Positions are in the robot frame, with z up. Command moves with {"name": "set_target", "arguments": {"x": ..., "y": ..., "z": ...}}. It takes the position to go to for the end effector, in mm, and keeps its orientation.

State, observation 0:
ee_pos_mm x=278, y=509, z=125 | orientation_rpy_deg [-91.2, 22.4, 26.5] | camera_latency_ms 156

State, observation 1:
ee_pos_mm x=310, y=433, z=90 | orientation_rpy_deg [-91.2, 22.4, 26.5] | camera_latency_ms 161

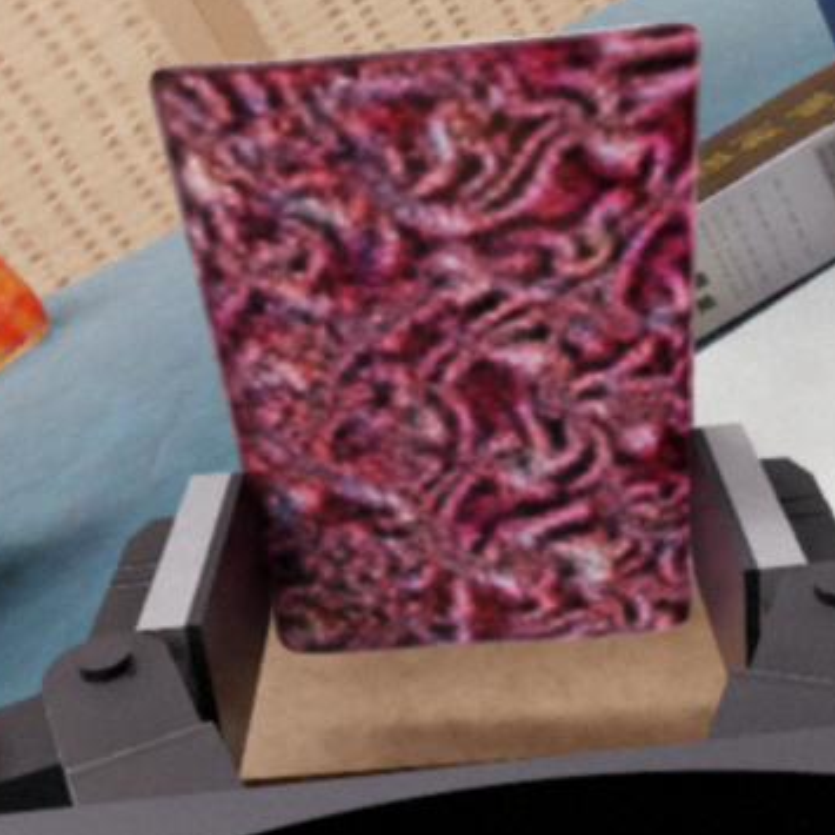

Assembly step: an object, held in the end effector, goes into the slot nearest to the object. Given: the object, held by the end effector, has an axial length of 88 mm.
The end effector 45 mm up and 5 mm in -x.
{"name": "set_target", "arguments": {"x": 305, "y": 433, "z": 135}}

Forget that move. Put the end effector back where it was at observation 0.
{"name": "set_target", "arguments": {"x": 278, "y": 509, "z": 125}}
